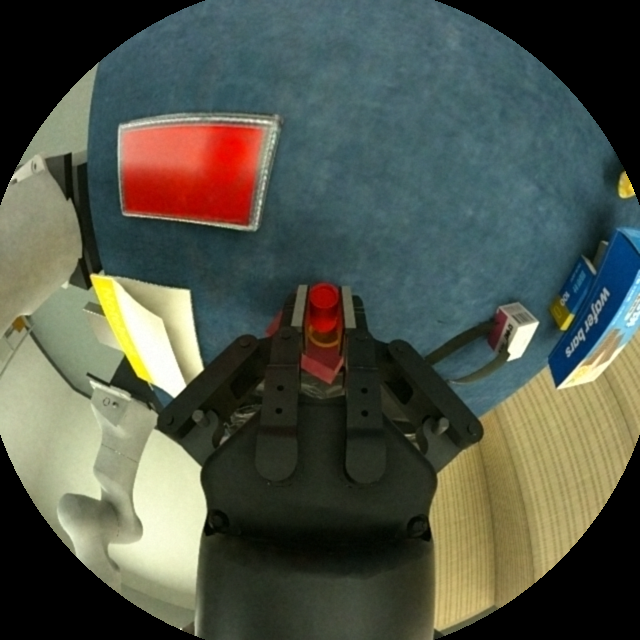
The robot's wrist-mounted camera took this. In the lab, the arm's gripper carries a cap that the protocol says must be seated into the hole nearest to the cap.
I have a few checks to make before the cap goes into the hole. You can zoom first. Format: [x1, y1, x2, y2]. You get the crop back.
[260, 260, 360, 360]
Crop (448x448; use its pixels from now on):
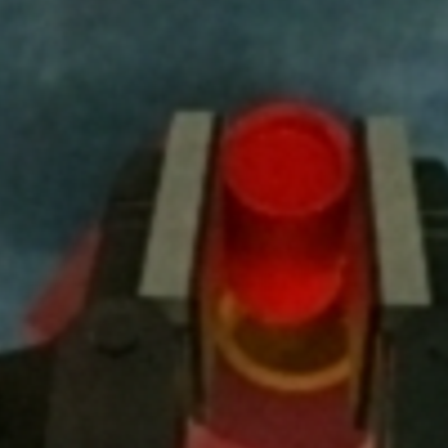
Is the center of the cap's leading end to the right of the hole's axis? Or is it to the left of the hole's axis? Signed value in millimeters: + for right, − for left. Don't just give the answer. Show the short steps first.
Leading end at (282, 272), hole at (296, 309)
Gap along the axis ≈ 6.6 mm
Pushed straight in, it lands at (281, 292)
Its miss has a component of 15.7 px left
Scale that way ≈ 6.35 px/mm
Offset = 15.7 / 6.35 = 2.5 mm
Final answer: -2.5
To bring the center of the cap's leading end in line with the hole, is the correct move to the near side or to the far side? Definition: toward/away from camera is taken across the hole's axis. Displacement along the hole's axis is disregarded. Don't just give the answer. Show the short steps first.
Leading end at (282, 272), hole at (296, 309)
Gap along the axis ≈ 6.6 mm
Pushed straight in, it lands at (281, 292)
Its miss has a component of 15.8 px to the far side
Scale that way ≈ 5.7 px/mm
Offset = 15.8 / 5.7 = 2.8 mm
Final answer: Near side
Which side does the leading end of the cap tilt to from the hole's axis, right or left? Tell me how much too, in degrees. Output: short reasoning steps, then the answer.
Leading end at (282, 272)
30 mm back along its center line: (286, 162)
If it were straight, that would be at (289, 163)
The difference has a component of 2.5 px left
At about 7.83 px/mm, that's 2.5 / 7.83 = 0.3 mm
Its back end leans asin(0.3 / 30) = 1° that way, so its leading end points right
Final answer: Right, 1°
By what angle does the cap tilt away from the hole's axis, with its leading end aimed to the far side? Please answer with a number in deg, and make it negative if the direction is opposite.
0
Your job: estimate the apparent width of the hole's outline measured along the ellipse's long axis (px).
143 px
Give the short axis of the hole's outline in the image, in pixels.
128 px
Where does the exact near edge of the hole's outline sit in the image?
(291, 375)
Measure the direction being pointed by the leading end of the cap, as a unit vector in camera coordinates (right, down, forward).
[-0.01, 0.47, 0.88]
